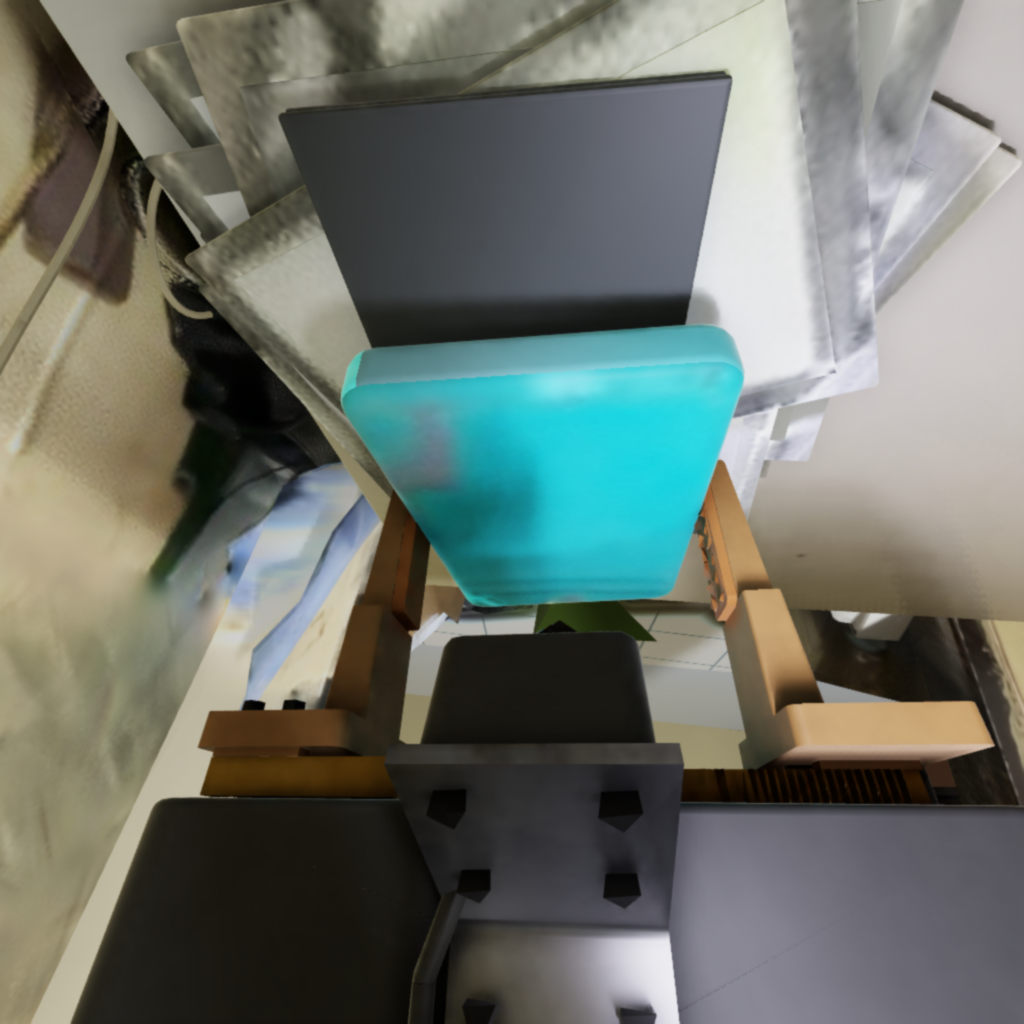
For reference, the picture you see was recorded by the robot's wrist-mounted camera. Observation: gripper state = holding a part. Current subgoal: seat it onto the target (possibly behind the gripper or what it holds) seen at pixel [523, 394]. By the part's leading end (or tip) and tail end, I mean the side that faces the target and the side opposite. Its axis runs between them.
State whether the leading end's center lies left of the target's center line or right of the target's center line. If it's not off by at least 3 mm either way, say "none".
Right

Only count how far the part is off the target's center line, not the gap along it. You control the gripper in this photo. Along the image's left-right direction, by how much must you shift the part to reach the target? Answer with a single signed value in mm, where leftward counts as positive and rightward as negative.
+11 mm

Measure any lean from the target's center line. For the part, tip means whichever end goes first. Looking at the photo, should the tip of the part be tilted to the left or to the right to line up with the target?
To the right.

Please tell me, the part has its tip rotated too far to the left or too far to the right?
Too far to the left.

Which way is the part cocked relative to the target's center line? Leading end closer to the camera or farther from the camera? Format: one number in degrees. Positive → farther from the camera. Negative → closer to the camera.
-3.1

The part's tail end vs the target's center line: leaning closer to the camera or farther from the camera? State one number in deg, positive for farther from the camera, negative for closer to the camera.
3.1

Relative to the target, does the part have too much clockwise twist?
No.

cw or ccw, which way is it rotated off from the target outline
ccw

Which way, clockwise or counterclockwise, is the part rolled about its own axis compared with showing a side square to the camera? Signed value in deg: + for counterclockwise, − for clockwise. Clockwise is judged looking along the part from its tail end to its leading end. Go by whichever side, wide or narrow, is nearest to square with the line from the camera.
3.6

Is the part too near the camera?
No

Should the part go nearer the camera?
Yes
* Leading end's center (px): (556, 491)
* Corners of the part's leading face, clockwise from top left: (340, 346), (741, 298), (670, 567), (472, 577)
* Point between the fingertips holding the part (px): (554, 489)
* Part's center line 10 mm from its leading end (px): (557, 525)
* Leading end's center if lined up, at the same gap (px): (518, 425)
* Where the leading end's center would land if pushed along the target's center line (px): (559, 461)
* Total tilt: 8.1°
